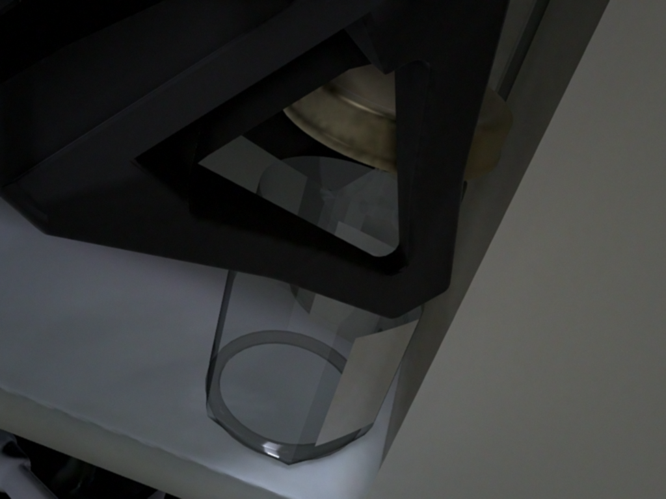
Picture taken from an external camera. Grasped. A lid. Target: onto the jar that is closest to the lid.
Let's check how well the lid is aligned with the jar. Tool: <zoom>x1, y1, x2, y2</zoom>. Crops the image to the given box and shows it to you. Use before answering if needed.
<zoom>220, 30, 560, 370</zoom>
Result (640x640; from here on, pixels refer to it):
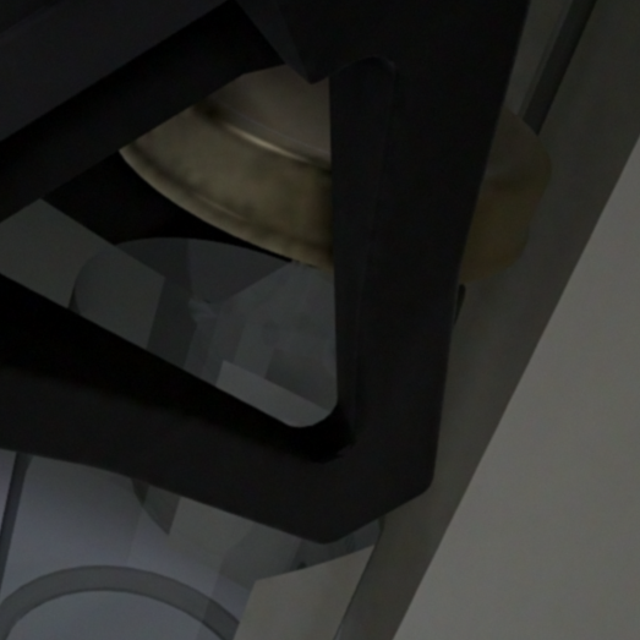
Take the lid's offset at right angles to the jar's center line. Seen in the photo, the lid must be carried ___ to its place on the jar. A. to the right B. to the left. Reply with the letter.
B
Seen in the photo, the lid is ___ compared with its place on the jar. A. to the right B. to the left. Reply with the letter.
A
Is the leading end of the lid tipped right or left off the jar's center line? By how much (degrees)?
1 degree left
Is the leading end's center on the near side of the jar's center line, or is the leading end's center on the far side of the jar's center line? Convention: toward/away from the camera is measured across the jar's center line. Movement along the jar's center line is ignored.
near side
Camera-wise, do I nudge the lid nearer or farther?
farther
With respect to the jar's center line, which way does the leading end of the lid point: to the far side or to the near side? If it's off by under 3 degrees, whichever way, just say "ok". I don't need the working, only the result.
ok
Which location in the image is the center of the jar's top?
(241, 319)
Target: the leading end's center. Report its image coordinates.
(318, 171)
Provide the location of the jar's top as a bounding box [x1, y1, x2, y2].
[74, 236, 403, 421]
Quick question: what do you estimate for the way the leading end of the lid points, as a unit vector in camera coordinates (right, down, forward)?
[-0.26, 0.79, 0.55]
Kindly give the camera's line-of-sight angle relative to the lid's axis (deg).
69
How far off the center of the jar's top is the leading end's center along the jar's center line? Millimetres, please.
21.2 mm
